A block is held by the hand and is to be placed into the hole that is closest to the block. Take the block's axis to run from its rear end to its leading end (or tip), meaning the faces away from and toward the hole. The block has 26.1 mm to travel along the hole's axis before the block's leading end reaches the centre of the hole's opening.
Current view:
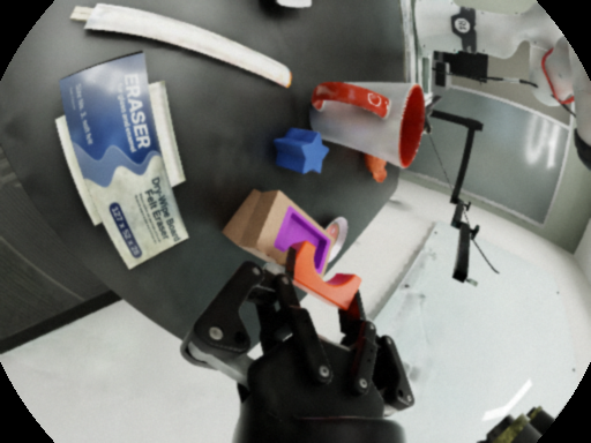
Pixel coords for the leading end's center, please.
(311, 275)

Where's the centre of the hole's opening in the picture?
(306, 243)

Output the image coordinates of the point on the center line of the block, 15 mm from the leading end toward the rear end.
(319, 276)

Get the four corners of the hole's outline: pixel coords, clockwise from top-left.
(292, 211), (327, 241), (318, 269), (279, 245)

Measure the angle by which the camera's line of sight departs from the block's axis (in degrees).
25

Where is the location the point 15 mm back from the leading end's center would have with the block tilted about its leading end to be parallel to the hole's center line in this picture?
(325, 278)

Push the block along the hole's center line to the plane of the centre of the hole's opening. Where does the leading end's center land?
(289, 271)

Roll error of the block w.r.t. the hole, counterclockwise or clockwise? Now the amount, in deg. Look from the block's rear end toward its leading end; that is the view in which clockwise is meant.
10° clockwise

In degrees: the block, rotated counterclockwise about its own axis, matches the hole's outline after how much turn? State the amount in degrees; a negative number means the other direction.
10

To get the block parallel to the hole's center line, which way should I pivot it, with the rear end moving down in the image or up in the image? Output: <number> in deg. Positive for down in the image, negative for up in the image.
5

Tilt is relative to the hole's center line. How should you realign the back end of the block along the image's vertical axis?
Tilt it down

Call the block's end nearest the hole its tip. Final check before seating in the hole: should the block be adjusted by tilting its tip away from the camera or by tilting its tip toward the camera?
It should be adjusted by tilting its tip 27° toward the camera.

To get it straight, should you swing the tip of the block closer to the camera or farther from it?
closer

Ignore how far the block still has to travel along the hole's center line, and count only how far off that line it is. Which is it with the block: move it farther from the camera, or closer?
Move it farther from the camera, 18.4 mm.

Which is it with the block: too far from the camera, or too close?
Too close to the camera, 18.4 mm.
